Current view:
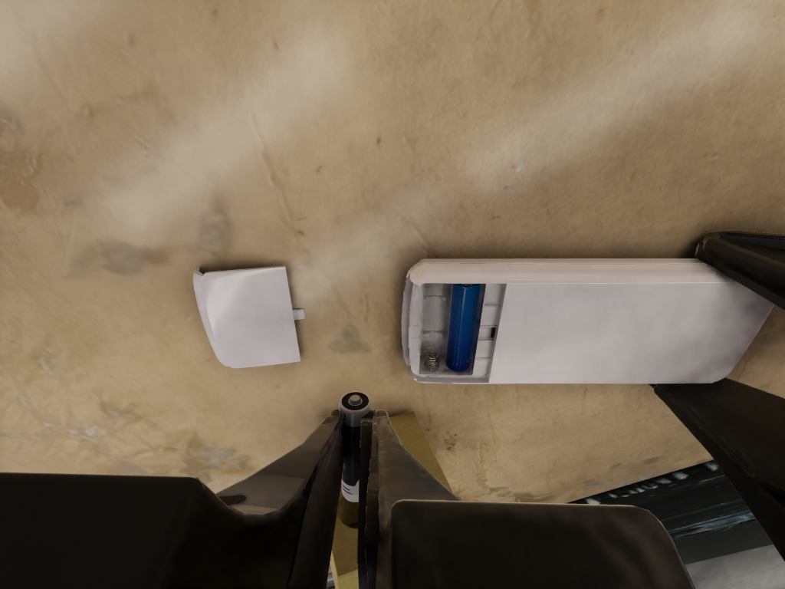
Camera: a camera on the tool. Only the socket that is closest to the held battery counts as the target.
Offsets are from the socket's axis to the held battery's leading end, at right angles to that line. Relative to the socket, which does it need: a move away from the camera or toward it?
away

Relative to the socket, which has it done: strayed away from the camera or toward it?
toward

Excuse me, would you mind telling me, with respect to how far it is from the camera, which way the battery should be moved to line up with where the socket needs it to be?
Farther from the camera

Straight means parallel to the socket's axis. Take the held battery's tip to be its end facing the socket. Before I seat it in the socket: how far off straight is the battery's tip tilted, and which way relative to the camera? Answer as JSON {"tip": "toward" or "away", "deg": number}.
{"tip": "toward", "deg": 8}

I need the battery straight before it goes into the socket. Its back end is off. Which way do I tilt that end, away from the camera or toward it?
Toward the camera.
